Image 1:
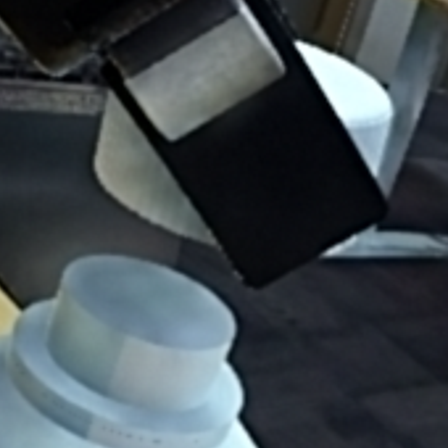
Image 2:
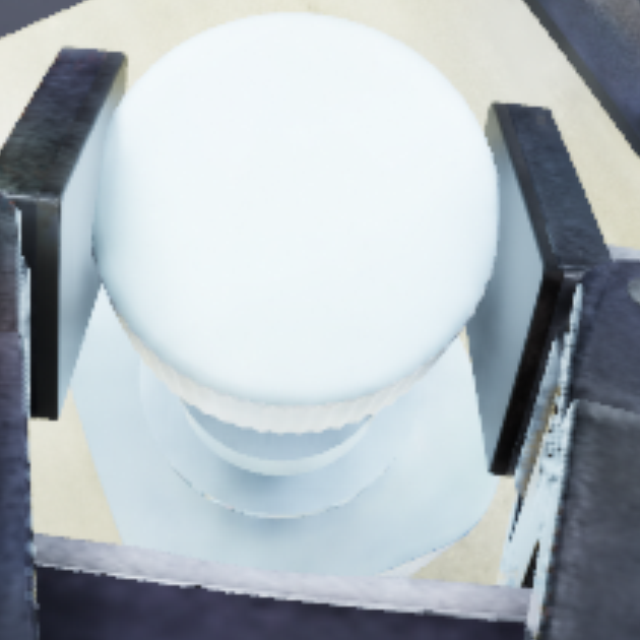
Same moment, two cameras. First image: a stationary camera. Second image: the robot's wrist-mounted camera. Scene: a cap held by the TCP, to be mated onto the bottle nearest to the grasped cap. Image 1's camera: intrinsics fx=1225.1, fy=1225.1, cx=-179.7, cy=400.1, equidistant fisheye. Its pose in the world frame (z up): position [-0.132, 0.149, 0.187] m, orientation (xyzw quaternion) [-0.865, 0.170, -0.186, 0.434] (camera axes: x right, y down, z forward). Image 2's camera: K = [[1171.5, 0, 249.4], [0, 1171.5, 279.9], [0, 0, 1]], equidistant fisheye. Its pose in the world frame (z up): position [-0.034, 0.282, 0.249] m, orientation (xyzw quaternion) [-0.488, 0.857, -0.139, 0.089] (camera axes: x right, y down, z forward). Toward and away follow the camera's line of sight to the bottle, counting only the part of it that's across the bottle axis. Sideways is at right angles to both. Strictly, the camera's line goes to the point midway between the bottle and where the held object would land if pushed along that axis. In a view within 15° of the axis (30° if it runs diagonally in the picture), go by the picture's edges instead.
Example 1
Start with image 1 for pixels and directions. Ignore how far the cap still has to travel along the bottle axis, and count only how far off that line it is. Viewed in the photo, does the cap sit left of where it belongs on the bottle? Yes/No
No
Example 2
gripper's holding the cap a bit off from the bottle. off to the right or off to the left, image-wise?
to the right
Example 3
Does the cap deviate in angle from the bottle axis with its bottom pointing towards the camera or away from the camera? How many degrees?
away, 2.7 degrees
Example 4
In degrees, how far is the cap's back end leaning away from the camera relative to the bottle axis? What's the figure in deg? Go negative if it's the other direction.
-2.7
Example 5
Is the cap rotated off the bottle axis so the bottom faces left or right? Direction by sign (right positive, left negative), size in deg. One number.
5.0
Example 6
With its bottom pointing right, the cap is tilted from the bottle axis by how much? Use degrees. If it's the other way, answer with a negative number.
5.0
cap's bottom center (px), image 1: (228, 192)
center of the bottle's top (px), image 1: (150, 300)
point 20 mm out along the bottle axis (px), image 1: (190, 184)
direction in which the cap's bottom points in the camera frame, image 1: [-0.08, 0.82, 0.57]
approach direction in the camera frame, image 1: [-0.17, 0.81, 0.55]
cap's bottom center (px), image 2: (289, 251)
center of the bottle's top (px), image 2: (281, 351)
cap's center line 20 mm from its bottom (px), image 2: (295, 198)
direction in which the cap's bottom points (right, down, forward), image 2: [0.00, 0.23, 0.97]
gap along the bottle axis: 20.3 mm
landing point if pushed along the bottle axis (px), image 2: (287, 307)
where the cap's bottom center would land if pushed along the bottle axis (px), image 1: (186, 309)
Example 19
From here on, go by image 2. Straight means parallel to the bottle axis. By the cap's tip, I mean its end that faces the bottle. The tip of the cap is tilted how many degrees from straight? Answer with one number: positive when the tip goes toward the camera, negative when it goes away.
-5.6°
